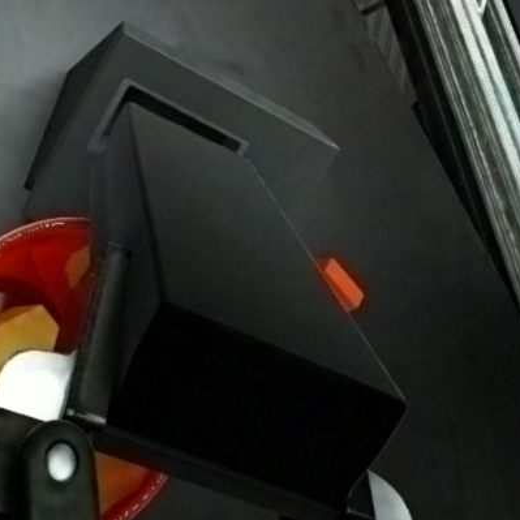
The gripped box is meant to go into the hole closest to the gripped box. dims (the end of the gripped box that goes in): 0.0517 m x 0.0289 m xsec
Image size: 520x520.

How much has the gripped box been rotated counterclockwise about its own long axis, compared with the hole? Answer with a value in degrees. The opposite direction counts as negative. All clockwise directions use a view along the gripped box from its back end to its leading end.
+1
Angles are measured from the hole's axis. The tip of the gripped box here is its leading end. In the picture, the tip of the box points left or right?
left
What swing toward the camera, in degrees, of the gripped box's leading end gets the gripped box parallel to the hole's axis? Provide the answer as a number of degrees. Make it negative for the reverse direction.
-3
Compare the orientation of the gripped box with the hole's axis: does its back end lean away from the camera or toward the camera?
Away
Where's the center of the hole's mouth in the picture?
[168, 145]
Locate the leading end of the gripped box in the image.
[171, 163]
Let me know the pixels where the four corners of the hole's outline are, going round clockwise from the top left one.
[129, 83], [242, 143], [206, 204], [93, 148]
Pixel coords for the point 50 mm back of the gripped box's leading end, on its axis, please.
[189, 224]
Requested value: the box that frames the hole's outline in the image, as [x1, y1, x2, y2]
[93, 83, 242, 204]
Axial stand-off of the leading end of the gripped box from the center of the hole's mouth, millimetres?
24.7 mm
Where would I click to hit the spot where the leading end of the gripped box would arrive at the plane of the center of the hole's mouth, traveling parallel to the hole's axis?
[167, 143]
